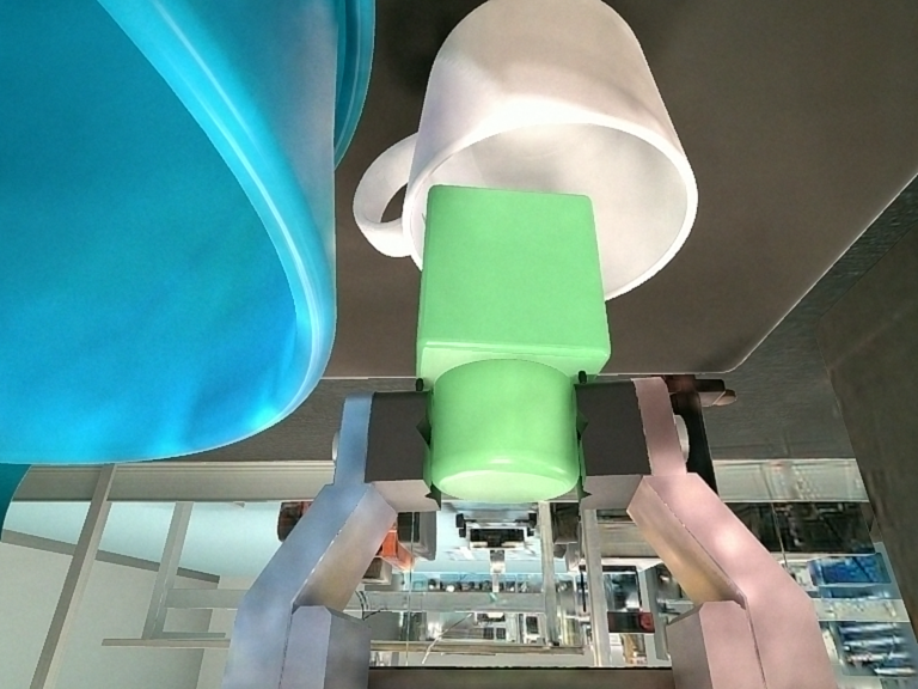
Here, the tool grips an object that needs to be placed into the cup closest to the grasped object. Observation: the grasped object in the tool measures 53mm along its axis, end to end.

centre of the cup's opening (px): (543, 235)
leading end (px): (500, 240)
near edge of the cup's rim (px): (543, 123)
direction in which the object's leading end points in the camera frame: [0.03, -0.87, 0.49]

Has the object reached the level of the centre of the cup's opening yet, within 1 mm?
no
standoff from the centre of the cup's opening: 3 mm
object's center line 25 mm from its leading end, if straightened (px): (503, 343)
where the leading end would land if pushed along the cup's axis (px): (500, 229)

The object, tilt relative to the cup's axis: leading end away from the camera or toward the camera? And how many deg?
0.9° away

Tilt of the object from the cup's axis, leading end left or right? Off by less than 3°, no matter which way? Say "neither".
neither

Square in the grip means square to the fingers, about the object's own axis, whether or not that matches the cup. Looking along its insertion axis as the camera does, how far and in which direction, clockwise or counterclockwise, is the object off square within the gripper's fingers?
It's 11.4° clockwise off square in the fingers.

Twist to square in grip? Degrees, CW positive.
-11.4°

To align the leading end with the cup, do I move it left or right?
right

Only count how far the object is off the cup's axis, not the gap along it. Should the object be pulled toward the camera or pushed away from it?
pushed

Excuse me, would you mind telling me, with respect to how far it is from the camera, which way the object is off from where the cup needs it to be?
Too near the camera

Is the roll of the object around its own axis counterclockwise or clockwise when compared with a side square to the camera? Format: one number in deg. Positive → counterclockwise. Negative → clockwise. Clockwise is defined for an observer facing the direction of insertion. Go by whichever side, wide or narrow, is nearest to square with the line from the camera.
-8.4
